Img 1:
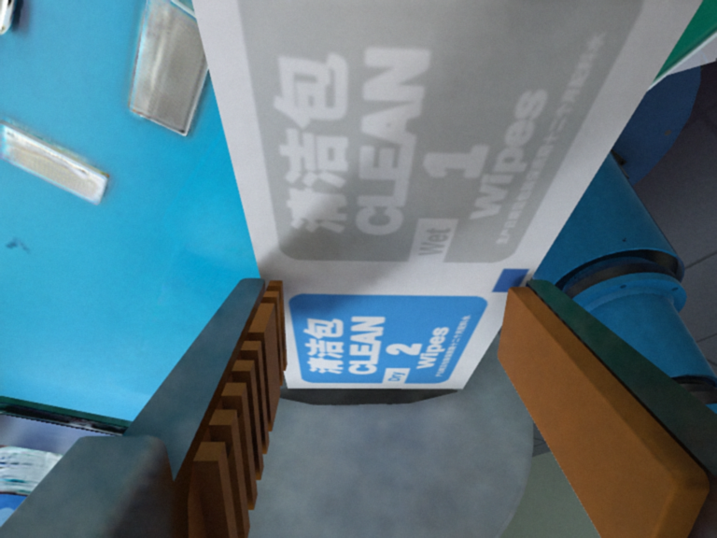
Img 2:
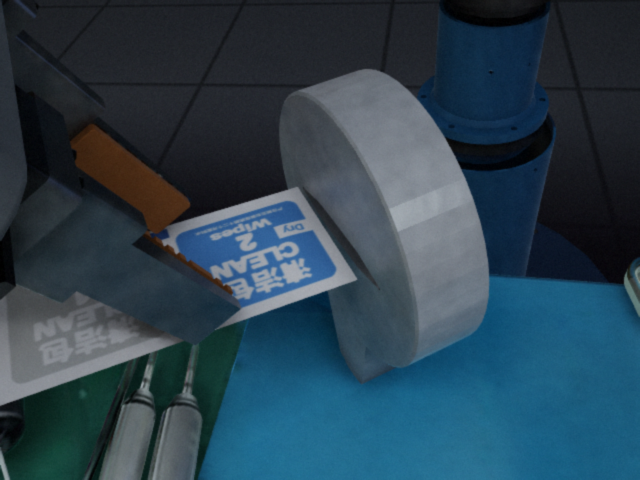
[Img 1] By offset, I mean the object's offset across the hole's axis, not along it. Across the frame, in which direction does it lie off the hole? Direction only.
right
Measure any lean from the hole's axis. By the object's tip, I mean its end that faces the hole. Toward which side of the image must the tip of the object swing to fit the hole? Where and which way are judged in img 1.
Right
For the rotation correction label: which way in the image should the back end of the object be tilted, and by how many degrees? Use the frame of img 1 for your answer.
Left, 3°
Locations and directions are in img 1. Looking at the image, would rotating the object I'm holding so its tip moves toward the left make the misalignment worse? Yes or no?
Yes
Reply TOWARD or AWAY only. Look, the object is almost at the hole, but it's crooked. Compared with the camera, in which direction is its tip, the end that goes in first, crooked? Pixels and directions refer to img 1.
AWAY
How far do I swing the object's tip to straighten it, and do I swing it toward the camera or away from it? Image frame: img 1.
3°, toward the camera
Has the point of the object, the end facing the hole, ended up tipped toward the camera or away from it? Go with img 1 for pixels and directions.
Away from it
